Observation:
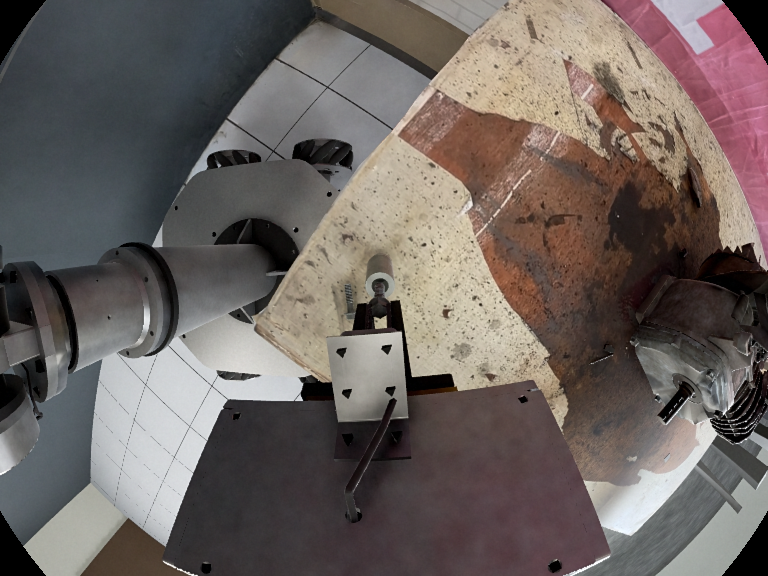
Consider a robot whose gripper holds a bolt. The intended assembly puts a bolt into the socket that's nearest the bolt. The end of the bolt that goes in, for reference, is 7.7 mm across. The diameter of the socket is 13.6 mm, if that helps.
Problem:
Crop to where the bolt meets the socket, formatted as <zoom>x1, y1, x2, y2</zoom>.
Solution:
<zoom>350, 230, 450, 330</zoom>
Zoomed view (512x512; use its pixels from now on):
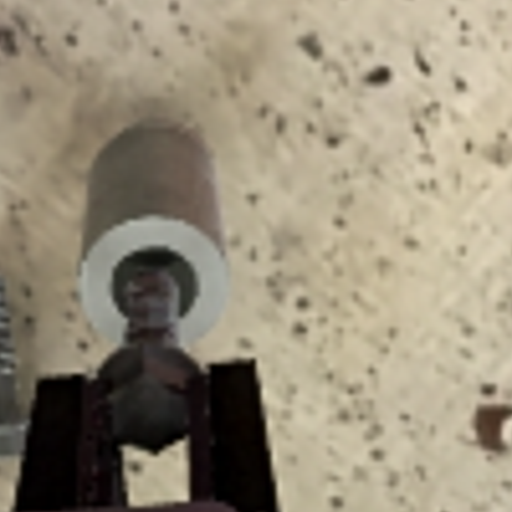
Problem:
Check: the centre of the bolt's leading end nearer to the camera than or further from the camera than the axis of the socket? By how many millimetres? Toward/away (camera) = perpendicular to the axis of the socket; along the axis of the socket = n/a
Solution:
0.3 mm nearer
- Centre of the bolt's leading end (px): (152, 292)
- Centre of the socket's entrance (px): (154, 287)
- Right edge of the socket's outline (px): (198, 286)
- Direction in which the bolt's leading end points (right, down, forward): [0.00, -0.45, 0.90]
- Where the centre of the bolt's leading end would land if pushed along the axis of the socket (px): (152, 285)
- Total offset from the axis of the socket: 0.4 mm
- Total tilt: 2 degrees
